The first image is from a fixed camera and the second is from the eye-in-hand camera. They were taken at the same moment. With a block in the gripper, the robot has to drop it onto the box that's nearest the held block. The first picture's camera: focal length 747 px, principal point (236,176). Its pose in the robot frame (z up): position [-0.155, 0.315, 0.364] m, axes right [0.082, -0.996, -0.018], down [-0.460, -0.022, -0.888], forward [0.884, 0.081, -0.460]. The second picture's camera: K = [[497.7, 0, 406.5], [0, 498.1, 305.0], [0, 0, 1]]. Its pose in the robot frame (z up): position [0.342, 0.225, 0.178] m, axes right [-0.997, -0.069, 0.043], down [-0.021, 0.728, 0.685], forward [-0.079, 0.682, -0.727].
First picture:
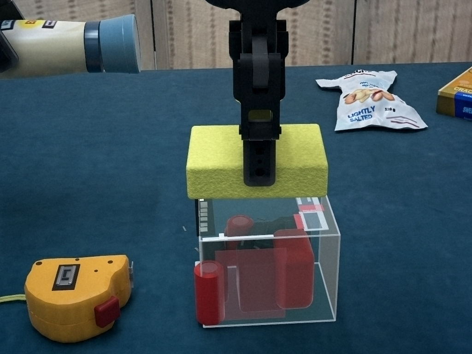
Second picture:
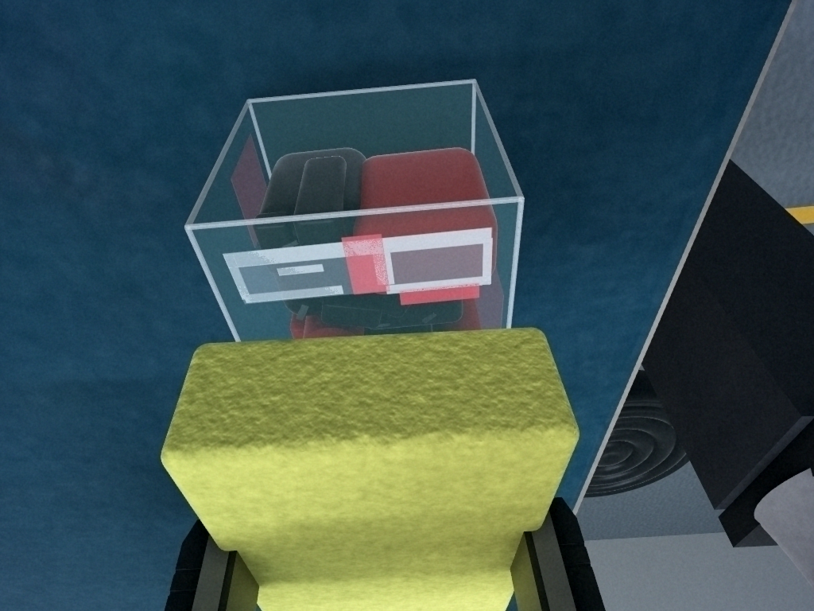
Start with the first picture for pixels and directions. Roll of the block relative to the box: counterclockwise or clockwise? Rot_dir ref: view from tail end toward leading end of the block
Clockwise

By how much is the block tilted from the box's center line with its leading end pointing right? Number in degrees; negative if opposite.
0

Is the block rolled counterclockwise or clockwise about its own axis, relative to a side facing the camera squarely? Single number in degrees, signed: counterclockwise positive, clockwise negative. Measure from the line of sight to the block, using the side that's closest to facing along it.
+1

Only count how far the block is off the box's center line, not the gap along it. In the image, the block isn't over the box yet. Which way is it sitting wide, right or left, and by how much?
Left, 5 mm

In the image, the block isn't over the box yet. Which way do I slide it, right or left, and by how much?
Right, 5 mm

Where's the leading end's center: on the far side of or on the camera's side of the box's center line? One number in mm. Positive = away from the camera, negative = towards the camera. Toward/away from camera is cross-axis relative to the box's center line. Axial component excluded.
-1

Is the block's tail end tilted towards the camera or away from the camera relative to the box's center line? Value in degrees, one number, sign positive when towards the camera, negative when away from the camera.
+1

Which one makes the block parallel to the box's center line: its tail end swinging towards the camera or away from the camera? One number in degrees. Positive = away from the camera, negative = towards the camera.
+1
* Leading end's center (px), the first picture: (256,176)
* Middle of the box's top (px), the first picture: (263,209)
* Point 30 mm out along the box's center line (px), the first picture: (263,174)
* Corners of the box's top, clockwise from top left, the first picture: (194,187), (323,182), (341,234), (195,241)
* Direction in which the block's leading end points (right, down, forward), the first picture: [0.02, 0.88, 0.48]
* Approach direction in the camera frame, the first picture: [0.02, 0.89, 0.46]
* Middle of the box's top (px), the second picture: (377,359)
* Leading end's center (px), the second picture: (381,456)
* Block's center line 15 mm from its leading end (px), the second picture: (383,511)
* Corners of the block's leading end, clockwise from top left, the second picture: (195,338), (542,321), (490,525), (283,538)
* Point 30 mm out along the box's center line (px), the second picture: (377,448)
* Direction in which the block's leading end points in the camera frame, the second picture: [-0.06, -0.69, 0.73]
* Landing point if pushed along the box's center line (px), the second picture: (381,370)
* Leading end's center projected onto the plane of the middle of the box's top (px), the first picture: (256,210)

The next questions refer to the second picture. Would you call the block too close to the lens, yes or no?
No

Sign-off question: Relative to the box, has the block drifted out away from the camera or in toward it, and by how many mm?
Out away from the camera, 5 mm
